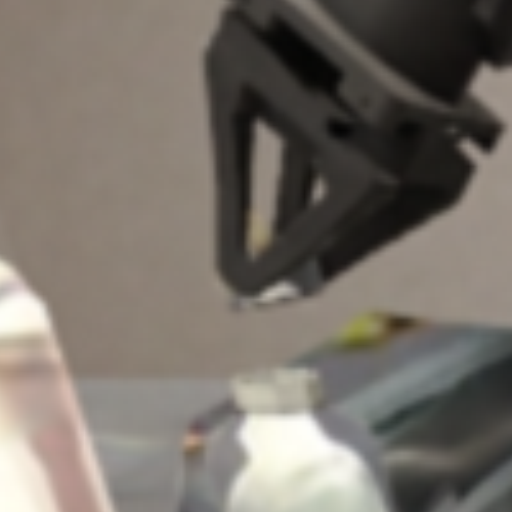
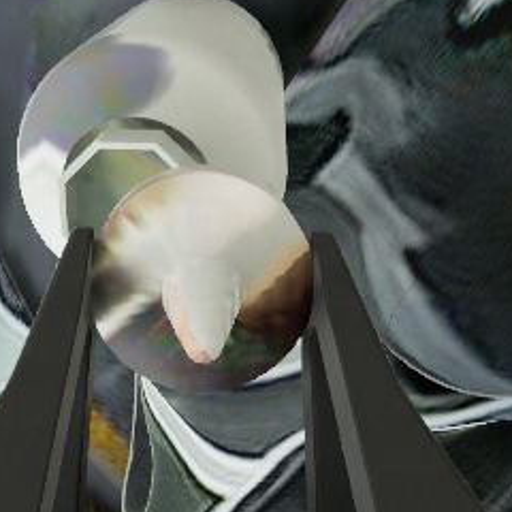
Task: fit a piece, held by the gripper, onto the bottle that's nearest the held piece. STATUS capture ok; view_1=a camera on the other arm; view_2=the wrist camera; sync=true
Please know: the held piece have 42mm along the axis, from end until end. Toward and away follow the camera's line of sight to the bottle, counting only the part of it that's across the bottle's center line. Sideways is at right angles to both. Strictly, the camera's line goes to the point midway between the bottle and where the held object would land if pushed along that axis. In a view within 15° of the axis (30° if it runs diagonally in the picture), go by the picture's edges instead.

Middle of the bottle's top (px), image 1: (274, 376)
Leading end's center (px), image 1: (278, 300)
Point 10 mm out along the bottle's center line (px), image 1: (267, 349)
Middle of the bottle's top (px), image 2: (128, 211)
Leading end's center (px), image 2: (201, 267)
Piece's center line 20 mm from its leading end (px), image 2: (202, 300)
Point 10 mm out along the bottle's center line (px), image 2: (120, 229)
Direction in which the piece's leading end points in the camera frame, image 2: [0.00, -0.02, 1.00]
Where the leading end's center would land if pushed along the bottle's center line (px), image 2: (210, 216)
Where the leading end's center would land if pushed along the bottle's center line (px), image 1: (294, 369)
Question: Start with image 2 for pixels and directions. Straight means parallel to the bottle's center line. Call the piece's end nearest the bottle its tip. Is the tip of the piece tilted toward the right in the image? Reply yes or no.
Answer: no
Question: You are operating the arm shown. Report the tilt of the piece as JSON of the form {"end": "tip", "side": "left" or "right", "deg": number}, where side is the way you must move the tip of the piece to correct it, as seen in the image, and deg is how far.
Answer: {"end": "tip", "side": "right", "deg": 1.7}
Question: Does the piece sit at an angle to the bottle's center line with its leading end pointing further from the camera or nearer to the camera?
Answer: Further
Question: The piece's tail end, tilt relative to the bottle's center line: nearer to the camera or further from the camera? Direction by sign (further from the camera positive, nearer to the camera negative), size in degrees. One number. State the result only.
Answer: -11.5
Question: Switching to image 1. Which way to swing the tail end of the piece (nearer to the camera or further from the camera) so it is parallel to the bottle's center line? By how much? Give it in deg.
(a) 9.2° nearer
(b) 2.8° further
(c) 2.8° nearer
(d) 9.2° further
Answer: a
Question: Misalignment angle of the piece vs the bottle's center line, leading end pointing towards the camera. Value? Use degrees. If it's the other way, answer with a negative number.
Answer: 9.2
